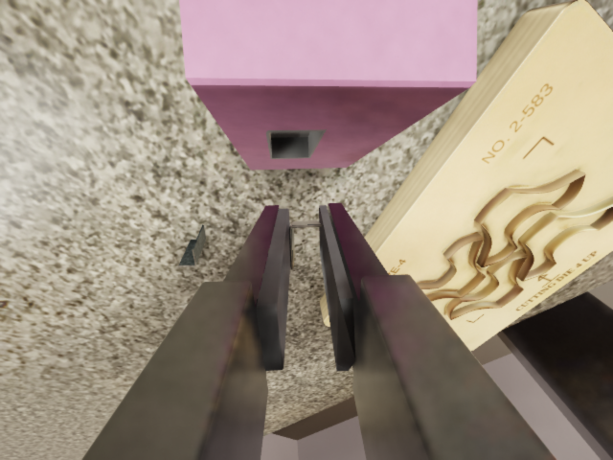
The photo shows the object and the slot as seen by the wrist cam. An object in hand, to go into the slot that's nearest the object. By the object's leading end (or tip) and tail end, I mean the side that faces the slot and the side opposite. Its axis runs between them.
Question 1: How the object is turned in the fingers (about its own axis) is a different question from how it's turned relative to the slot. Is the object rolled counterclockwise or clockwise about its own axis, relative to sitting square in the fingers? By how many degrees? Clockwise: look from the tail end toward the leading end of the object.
clockwise, 1°
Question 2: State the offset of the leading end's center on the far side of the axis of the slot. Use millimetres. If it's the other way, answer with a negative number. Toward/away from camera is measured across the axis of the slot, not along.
2.9
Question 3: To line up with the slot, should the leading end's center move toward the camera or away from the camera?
toward
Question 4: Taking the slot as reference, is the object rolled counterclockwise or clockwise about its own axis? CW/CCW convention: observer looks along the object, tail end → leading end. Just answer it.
counterclockwise
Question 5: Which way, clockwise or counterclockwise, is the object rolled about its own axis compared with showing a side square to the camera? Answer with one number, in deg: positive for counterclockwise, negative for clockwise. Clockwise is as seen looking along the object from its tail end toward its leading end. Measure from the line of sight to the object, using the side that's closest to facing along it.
-1
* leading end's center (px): [305, 222]
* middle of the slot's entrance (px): [292, 147]
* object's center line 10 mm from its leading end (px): [306, 253]
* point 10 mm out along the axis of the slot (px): [294, 181]
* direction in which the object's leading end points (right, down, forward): [-0.04, -1.00, -0.08]
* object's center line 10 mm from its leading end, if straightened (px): [306, 253]
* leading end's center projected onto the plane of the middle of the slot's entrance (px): [301, 149]
